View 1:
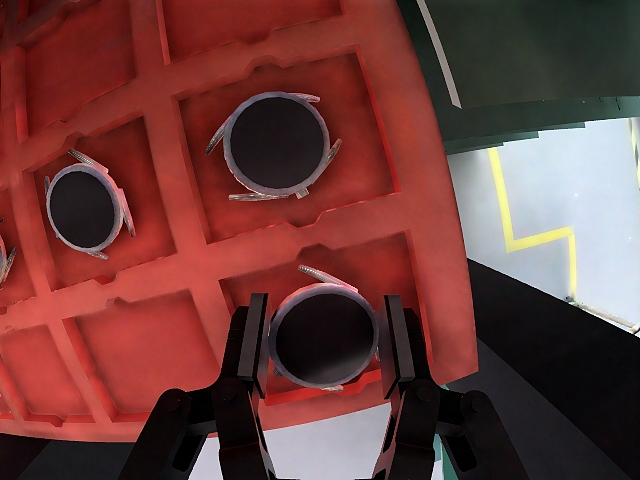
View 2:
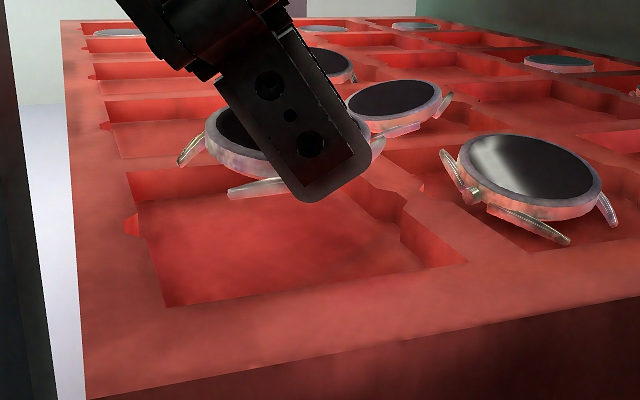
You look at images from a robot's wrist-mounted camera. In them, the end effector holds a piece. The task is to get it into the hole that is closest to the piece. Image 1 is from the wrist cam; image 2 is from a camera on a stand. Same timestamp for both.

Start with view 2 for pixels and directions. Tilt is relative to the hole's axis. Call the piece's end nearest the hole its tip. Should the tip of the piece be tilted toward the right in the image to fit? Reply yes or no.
yes

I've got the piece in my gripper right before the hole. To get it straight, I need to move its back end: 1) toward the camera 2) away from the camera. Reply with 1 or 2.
2

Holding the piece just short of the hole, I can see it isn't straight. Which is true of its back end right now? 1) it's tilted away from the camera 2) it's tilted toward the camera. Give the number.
2

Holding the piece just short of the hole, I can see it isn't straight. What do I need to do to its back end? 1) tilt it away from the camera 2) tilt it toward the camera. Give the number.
1

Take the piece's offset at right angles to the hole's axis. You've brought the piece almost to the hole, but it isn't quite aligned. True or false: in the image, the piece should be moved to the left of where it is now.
True

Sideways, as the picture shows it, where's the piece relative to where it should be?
Too far right

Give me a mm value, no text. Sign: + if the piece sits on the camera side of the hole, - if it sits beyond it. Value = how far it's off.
-6.5
